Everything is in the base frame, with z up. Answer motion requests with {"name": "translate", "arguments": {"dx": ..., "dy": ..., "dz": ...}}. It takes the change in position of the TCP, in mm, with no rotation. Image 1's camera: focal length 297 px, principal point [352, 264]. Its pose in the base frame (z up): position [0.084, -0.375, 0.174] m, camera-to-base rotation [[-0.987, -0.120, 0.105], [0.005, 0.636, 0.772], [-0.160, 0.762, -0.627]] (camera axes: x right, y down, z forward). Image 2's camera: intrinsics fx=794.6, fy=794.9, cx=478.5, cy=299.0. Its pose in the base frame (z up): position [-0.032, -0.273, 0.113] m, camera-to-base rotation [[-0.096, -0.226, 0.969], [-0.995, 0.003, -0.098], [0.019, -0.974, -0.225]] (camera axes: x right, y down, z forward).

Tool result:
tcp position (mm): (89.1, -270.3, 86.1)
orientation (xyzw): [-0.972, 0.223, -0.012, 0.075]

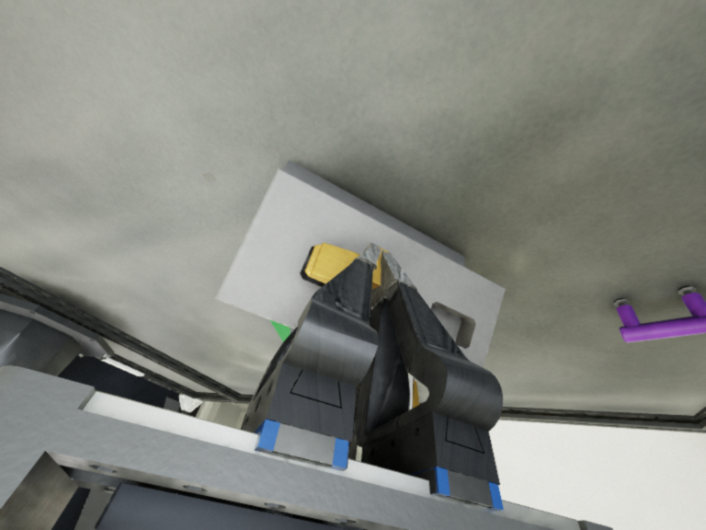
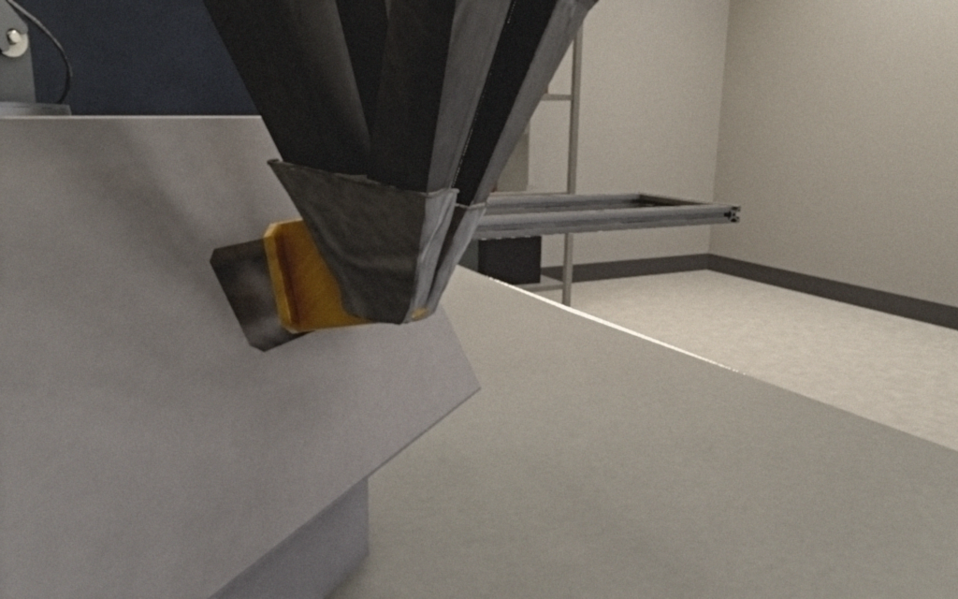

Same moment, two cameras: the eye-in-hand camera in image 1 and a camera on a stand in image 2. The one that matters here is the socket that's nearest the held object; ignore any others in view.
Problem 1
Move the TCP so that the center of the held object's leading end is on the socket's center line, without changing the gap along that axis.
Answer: {"name": "translate", "arguments": {"dx": 0.0, "dy": 0.1, "dz": 0.1}}
